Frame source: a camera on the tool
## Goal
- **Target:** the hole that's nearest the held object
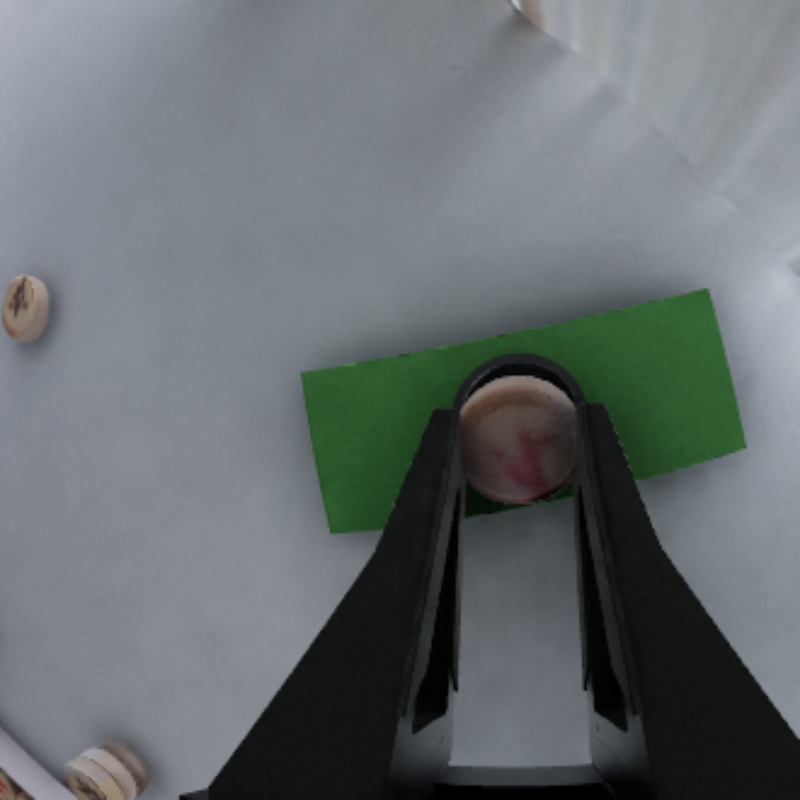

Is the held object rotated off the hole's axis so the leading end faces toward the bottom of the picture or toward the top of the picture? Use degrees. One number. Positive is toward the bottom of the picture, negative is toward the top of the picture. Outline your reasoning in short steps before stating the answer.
Leading end at (519, 432)
10 mm back along its center line: (518, 450)
If it were straight, that would be at (518, 435)
The difference has a component of 14.9 px toward the bottom of the picture
At about 5.03 px/mm, that's 14.9 / 5.03 = 3.0 mm
Its tail end leans asin(3.0 / 10) = 17° that way, so its leading end points toward the top of the picture
So: -17
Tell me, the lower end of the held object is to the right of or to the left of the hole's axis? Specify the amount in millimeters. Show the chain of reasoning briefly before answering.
Leading end at (519, 432), hole at (520, 420)
Gap along the axis ≈ 11.9 mm
Pushed straight in, it lands at (519, 428)
Its miss has a component of 0.1 px to the left
Scale that way ≈ 4.27 px/mm
Offset = 0.1 / 4.27 = 0.0 mm
So: 0.0 mm
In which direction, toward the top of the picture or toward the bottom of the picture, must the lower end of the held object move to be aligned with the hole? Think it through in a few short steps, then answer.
Leading end at (519, 432), hole at (520, 420)
Gap along the axis ≈ 11.9 mm
Pushed straight in, it lands at (519, 428)
Its miss has a component of 7.9 px toward the bottom of the picture
Scale that way ≈ 4.19 px/mm
Offset = 7.9 / 4.19 = 1.9 mm
So: Up
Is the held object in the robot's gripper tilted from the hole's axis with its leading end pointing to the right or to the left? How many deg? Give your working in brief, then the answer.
Leading end at (519, 432)
10 mm back along its center line: (518, 450)
If it were straight, that would be at (518, 435)
The difference has a component of 0.4 px to the right
At about 5.16 px/mm, that's 0.4 / 5.16 = 0.1 mm
Its tail end leans asin(0.1 / 10) = 1° that way, so its leading end points to the left
So: 1° left
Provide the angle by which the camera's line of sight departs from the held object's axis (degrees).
21
